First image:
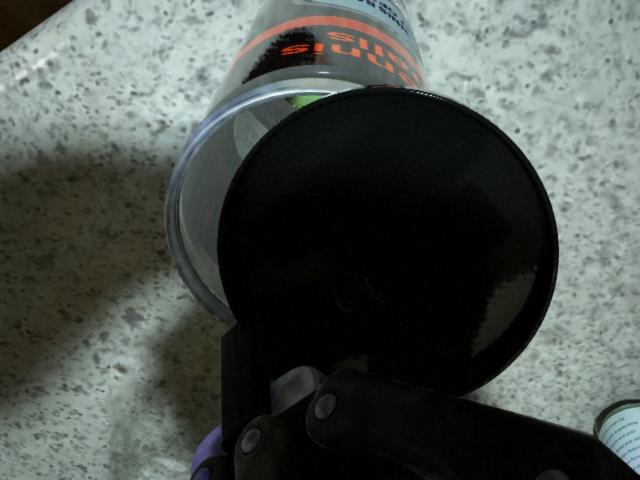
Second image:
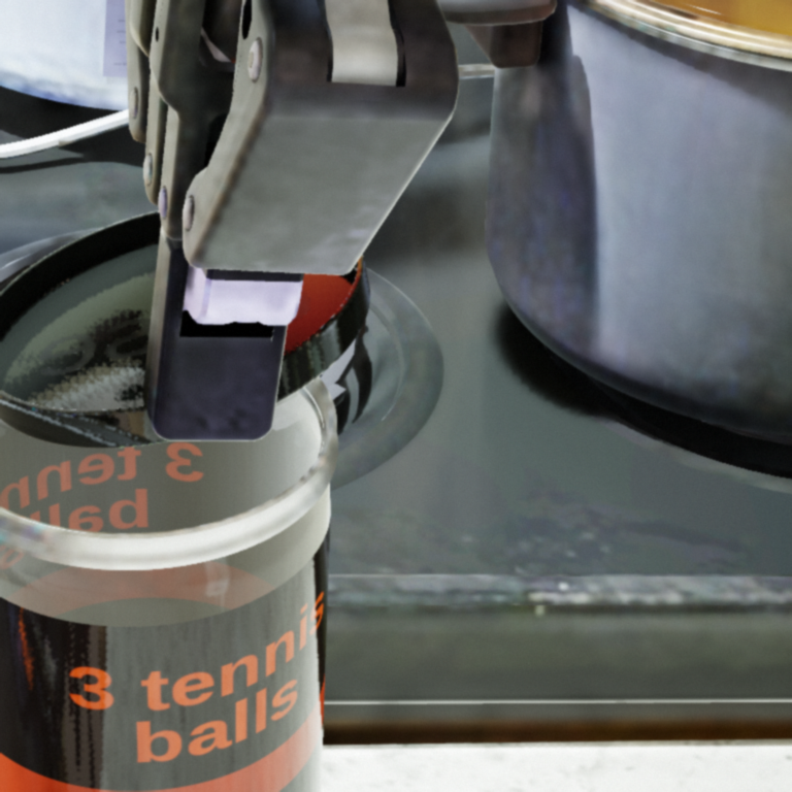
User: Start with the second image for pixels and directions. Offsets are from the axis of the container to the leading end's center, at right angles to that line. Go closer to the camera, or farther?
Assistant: Closer.

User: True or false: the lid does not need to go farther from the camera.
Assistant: True

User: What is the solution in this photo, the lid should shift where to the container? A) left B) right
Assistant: A

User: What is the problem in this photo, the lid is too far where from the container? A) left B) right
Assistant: B

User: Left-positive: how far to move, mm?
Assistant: 8.0 mm

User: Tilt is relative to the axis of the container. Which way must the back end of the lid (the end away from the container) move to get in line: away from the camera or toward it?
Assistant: Toward it

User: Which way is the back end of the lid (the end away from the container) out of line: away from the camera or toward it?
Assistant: Away from the camera

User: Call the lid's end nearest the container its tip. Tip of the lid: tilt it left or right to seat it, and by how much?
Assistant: Left by 14°
